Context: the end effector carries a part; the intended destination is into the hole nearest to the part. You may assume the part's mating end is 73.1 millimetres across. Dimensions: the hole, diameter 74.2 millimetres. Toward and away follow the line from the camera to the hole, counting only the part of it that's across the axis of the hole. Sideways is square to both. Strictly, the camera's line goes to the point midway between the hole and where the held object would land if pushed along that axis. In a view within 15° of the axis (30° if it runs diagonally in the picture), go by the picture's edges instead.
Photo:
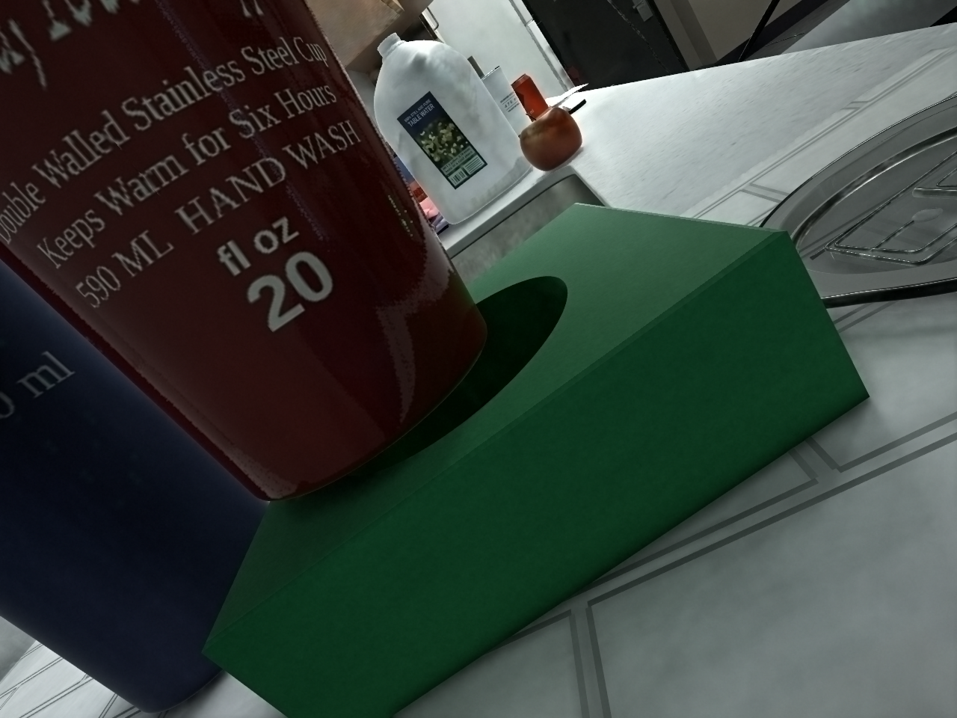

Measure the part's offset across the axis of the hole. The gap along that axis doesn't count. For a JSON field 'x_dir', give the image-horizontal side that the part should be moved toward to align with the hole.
right

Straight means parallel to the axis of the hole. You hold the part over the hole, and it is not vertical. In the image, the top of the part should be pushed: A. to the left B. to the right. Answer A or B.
A

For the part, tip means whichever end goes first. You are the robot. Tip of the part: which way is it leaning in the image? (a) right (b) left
b
